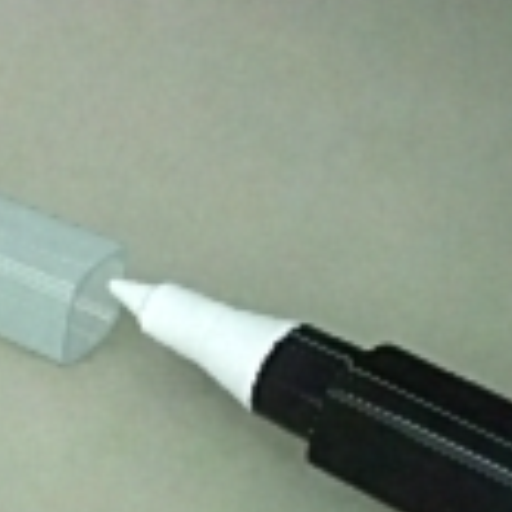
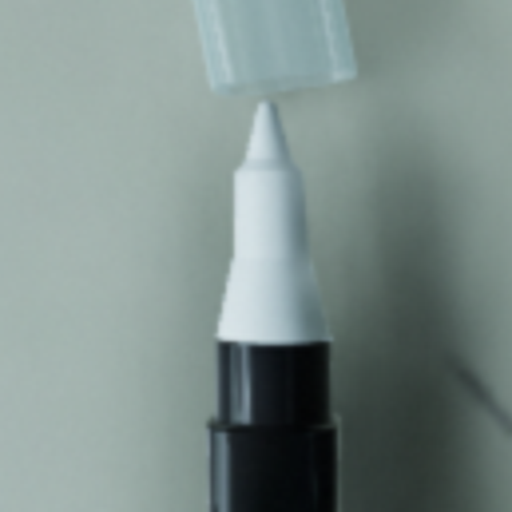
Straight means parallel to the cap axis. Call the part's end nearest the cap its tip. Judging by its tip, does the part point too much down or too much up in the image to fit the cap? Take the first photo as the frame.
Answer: up

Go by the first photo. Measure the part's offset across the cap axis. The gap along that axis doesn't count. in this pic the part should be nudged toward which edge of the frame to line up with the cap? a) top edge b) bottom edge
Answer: b

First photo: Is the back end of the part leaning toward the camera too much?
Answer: Yes

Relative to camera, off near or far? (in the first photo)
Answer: Near
